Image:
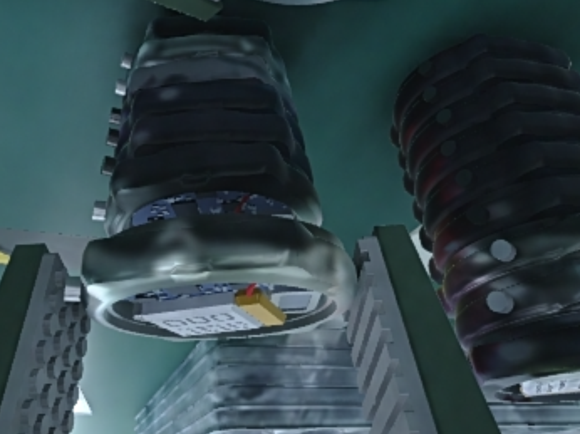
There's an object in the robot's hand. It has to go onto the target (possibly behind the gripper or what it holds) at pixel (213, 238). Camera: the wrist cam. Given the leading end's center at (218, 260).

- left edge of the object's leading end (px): (94, 264)
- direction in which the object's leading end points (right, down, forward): [-0.04, -0.87, 0.50]
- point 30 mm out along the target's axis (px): (216, 395)
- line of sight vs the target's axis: 64°
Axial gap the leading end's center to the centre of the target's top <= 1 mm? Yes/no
no
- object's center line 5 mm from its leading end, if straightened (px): (219, 288)
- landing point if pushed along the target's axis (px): (216, 206)
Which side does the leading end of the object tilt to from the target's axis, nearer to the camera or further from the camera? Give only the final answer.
nearer
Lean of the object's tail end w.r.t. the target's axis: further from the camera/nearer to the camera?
further
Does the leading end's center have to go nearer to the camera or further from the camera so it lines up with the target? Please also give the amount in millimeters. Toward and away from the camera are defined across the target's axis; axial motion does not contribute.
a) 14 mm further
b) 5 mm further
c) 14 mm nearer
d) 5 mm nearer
a
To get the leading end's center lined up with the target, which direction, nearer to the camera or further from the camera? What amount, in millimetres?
14 mm further
